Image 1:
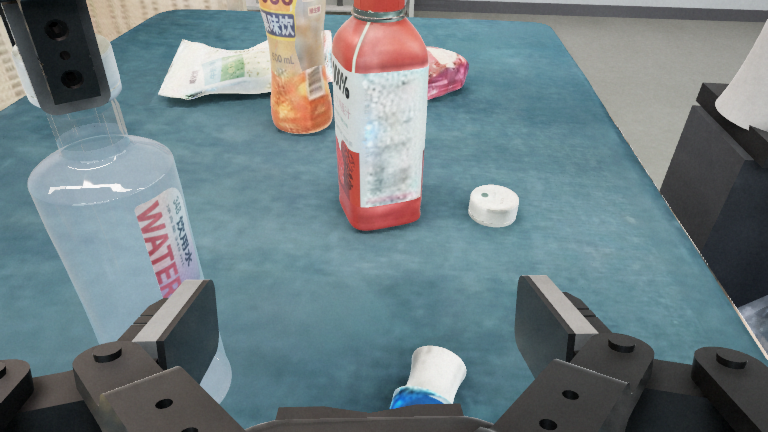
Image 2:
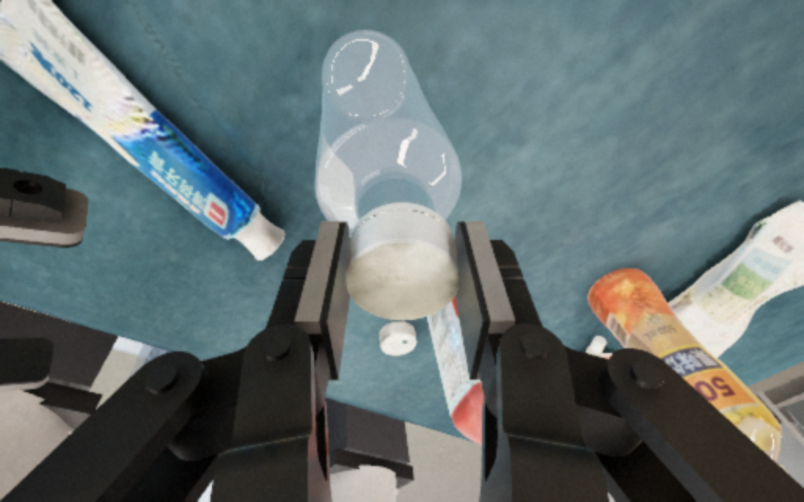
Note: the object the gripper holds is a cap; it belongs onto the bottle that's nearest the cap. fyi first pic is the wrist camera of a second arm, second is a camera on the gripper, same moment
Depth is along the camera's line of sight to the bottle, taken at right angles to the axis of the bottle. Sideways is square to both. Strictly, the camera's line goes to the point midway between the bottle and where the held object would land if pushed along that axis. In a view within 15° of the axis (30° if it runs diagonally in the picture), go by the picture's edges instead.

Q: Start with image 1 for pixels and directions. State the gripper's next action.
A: Swing the cap's back end 6 degrees farther from the camera, pivoting on its leading end. Then guide it straight on.
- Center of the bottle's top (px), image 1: [81, 106]
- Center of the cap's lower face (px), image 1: [76, 91]
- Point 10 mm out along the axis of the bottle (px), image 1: [73, 80]
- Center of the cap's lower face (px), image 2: [402, 244]
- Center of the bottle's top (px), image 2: [398, 233]
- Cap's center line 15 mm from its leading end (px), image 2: [402, 279]
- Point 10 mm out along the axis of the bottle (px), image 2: [402, 253]
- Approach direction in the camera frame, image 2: [-0.12, -0.64, 0.76]
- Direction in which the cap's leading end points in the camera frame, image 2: [-0.01, -0.66, 0.75]
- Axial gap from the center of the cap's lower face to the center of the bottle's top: 5.9 mm
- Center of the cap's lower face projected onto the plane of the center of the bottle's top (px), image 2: [399, 233]
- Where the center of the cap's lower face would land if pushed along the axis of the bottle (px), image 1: [81, 106]
